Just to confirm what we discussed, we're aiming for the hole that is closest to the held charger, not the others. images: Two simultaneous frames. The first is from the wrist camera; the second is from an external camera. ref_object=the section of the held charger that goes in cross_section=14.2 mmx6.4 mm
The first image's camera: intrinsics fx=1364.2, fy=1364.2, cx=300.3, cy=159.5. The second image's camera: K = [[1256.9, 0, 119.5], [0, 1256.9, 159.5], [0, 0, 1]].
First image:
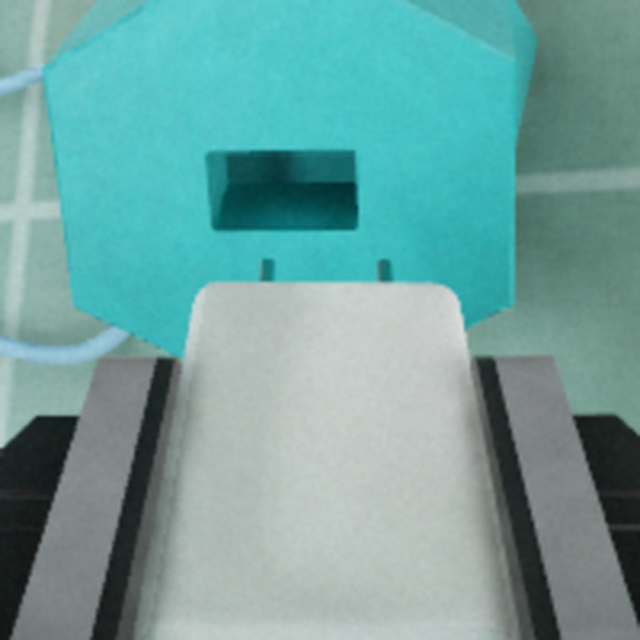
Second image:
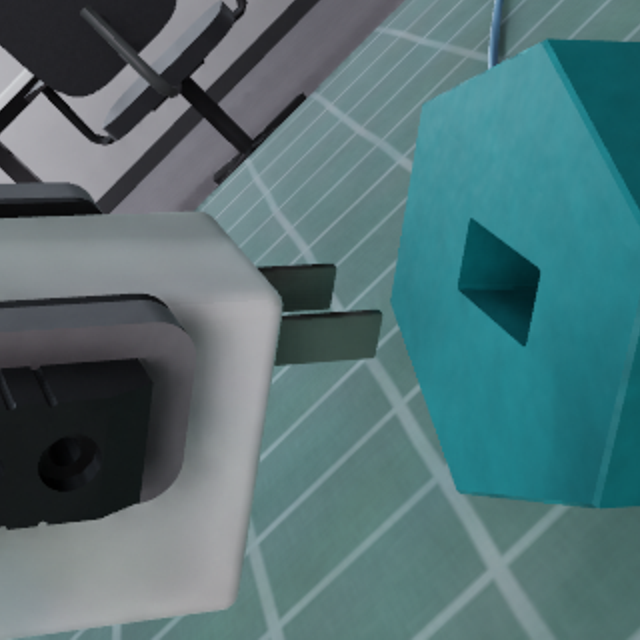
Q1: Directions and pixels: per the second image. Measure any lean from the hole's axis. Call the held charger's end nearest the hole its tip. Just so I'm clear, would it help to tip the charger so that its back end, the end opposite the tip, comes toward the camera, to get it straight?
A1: No
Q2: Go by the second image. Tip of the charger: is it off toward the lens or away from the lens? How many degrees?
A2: Away from the lens, 3°
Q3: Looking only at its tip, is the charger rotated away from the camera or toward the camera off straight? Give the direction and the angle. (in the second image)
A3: Away from the camera, 3°
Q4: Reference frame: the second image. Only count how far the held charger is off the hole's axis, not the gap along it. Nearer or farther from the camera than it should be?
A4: nearer
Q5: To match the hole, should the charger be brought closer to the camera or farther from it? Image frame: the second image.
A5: Farther
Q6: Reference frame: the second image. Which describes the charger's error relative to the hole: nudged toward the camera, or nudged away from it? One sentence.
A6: It's nudged toward the camera.
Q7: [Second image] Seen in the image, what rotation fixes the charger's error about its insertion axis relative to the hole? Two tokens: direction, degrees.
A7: anticlockwise 3
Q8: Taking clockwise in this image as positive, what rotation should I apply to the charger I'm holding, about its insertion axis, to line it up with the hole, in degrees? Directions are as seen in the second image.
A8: -3°
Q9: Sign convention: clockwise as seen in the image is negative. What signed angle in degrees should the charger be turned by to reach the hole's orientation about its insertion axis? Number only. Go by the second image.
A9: 3
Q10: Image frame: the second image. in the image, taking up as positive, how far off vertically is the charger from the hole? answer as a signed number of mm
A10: -3.5 mm
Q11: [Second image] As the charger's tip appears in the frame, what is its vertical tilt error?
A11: Tip tilted up
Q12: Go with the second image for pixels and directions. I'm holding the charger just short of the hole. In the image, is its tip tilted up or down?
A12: Up
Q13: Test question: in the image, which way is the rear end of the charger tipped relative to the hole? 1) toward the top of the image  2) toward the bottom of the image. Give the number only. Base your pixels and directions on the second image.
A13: 2
